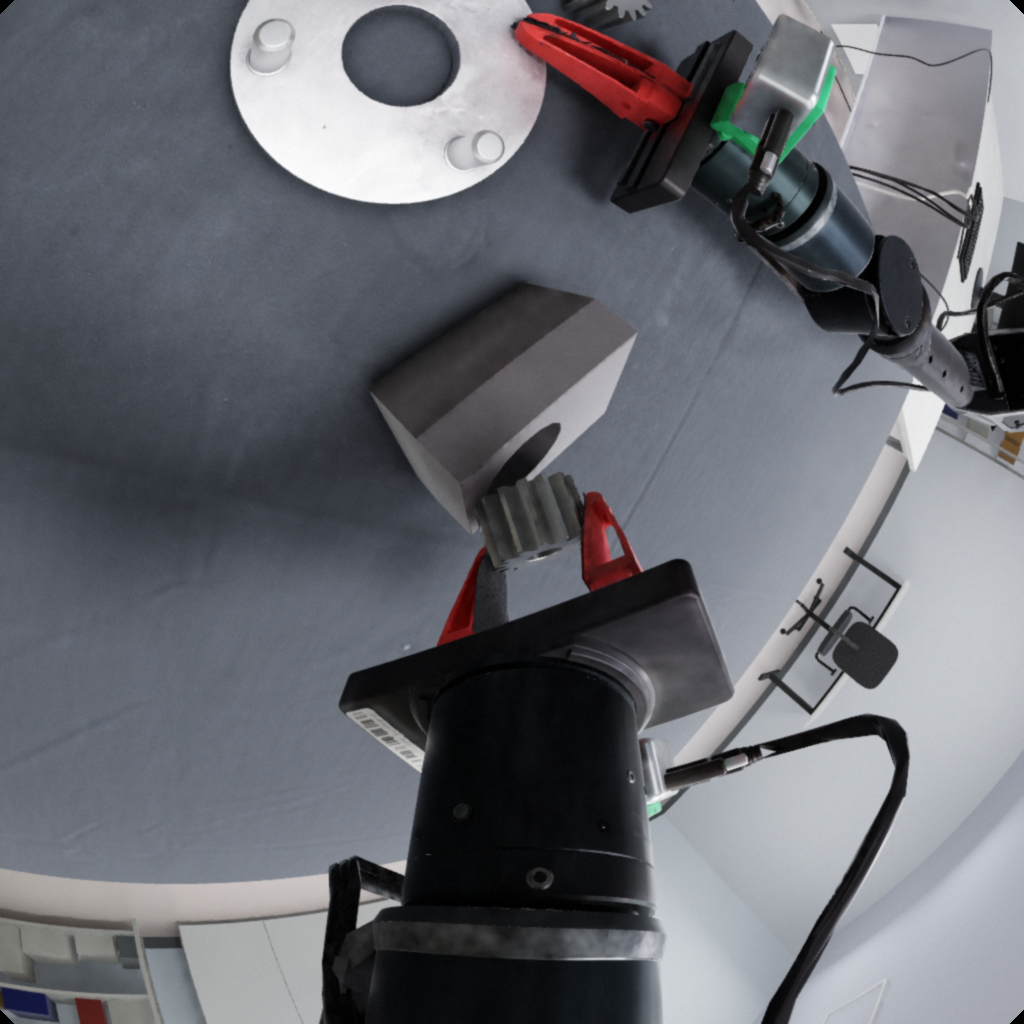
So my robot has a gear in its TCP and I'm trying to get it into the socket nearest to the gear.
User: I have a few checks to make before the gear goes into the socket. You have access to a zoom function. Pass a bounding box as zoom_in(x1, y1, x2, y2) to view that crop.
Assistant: zoom_in(420, 380, 660, 620)
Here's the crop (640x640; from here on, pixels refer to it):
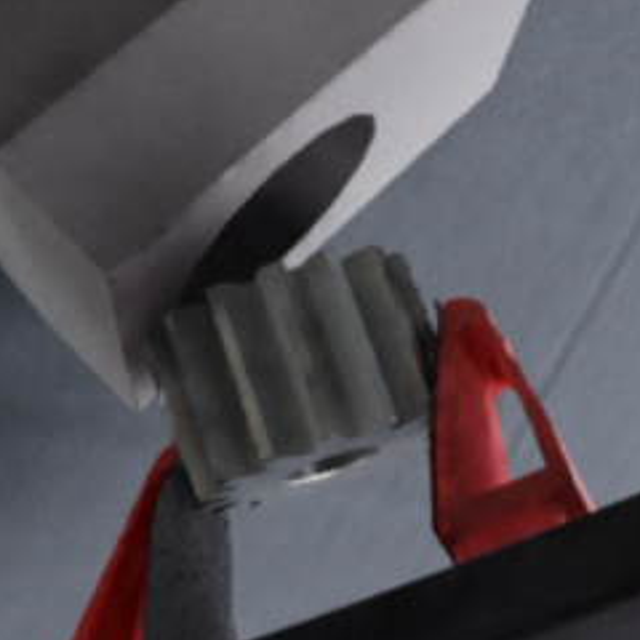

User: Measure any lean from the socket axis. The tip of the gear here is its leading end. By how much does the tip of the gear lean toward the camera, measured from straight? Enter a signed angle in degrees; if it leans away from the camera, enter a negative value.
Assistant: -8°

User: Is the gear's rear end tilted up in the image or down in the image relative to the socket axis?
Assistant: down

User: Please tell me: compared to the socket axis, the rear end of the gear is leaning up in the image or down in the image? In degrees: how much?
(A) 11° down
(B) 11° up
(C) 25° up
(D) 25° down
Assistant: D

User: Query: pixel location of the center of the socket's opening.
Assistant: (279, 219)

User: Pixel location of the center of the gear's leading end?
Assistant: (276, 307)

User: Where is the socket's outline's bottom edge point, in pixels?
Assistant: (182, 320)

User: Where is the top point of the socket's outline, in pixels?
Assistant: (375, 119)

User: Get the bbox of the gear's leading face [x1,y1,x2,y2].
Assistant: [143, 243, 406, 361]

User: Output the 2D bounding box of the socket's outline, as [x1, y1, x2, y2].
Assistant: [178, 114, 375, 320]

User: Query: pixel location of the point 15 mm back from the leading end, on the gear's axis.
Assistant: (307, 398)

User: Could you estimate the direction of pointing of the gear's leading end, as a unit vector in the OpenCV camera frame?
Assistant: [-0.31, -0.91, 0.26]

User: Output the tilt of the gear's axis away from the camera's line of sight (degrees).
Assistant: 73

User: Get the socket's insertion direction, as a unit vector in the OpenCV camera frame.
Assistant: [-0.70, -0.69, 0.19]

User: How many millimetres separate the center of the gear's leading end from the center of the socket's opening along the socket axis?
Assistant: 9.4 mm

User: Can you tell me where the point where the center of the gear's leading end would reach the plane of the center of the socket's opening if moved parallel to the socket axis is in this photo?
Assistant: (233, 265)
